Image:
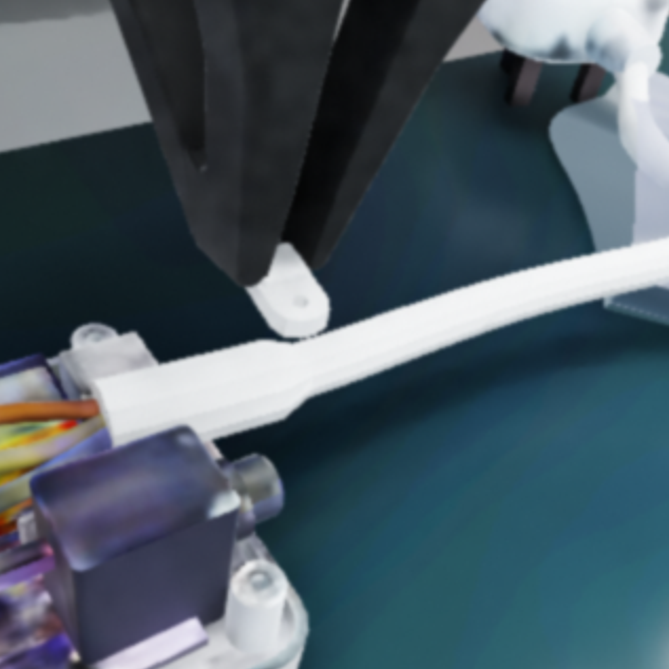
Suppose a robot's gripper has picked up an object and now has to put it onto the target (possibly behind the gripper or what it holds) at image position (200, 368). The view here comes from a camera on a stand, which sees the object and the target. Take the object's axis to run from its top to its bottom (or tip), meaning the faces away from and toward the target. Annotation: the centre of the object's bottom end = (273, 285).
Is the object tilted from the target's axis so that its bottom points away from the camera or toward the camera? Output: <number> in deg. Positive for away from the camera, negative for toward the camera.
1
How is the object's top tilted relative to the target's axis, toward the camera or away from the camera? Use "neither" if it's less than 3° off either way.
neither
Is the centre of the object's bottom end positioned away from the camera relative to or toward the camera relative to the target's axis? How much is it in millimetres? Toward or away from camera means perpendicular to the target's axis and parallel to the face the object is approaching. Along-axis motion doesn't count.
away, 7 mm
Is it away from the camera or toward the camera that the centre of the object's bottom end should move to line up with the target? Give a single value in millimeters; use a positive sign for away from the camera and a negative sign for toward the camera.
-7
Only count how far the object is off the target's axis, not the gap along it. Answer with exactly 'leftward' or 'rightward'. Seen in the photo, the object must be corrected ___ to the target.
leftward
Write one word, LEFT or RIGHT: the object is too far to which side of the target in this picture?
RIGHT
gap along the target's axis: 10 mm
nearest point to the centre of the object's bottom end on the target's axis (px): (204, 310)
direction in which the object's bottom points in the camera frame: [-0.17, 0.68, 0.72]
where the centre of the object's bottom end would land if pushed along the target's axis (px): (265, 341)
